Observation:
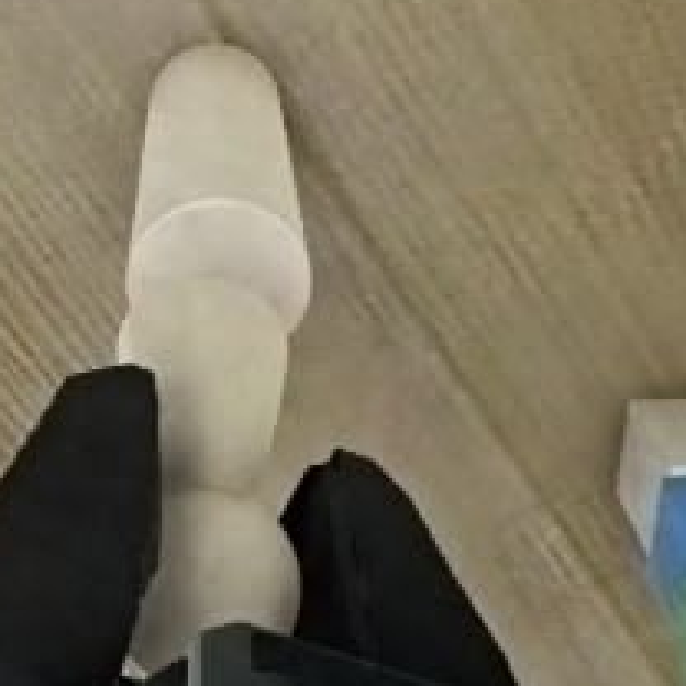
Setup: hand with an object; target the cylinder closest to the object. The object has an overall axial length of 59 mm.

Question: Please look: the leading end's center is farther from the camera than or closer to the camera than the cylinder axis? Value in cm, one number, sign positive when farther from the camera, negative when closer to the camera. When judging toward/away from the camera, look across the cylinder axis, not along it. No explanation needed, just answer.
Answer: -0.03
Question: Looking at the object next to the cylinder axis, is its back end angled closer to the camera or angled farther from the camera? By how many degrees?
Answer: Farther, 0.4°
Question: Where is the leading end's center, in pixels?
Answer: (202, 348)
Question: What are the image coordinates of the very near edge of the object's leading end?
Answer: (201, 272)
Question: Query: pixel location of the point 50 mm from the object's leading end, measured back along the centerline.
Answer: (201, 594)
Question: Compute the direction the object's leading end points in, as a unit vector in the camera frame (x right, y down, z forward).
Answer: [0.03, -0.43, 0.90]
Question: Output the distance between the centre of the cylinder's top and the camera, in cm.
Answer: 18.3 cm
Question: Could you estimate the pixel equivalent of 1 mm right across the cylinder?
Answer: 6.4
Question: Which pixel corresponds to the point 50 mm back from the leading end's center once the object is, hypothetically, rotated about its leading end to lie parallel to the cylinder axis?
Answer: (201, 591)
